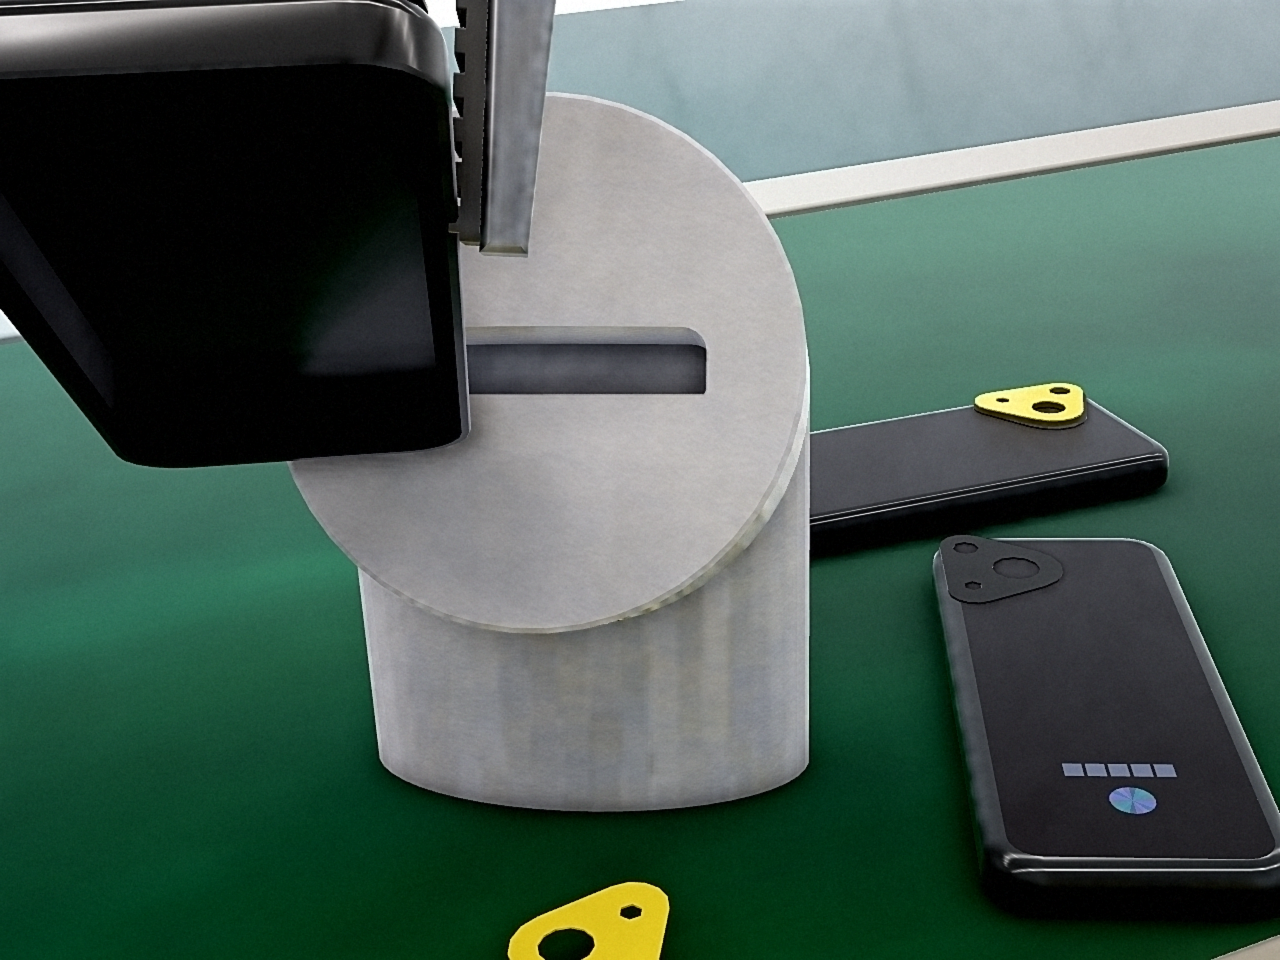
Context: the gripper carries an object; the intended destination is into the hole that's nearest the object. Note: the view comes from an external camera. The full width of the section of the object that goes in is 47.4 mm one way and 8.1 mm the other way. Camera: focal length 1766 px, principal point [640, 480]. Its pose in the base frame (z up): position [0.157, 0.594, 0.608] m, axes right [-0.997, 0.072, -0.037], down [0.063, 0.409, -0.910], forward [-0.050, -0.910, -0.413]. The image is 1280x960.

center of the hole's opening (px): [532, 360]
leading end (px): [300, 435]
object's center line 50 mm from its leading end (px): [252, 312]
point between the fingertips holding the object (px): [223, 251]
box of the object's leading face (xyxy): [155, 403, 442, 470]
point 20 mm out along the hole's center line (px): [506, 342]
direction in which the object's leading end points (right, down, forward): [-0.08, 0.25, 0.96]
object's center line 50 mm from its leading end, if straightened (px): [165, 402]
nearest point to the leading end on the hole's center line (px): [527, 356]
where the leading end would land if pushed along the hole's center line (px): [309, 437]

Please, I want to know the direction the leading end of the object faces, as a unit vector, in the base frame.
[0.05, -0.78, -0.62]

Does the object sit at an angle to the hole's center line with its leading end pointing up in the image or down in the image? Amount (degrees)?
down, 12°

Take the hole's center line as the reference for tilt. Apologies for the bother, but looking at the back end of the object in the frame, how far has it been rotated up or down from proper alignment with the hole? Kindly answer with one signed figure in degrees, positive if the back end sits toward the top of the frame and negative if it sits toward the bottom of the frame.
+12°

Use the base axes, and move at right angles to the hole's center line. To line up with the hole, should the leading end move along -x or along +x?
-x

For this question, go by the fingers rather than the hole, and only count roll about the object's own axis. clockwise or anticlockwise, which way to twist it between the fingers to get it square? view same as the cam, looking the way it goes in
clockwise

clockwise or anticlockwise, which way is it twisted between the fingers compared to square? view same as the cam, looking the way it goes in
anticlockwise

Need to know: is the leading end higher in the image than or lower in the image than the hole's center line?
lower

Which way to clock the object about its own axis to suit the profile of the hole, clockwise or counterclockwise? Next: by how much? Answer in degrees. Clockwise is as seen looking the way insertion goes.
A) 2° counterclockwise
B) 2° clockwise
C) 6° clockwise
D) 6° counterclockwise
C

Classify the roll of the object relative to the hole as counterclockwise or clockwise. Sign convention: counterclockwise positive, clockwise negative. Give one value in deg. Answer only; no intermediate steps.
6

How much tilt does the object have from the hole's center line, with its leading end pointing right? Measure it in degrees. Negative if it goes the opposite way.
-11

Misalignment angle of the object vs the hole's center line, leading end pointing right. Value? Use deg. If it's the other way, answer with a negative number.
-11

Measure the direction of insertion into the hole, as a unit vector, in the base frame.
[-0.15, -0.88, -0.46]
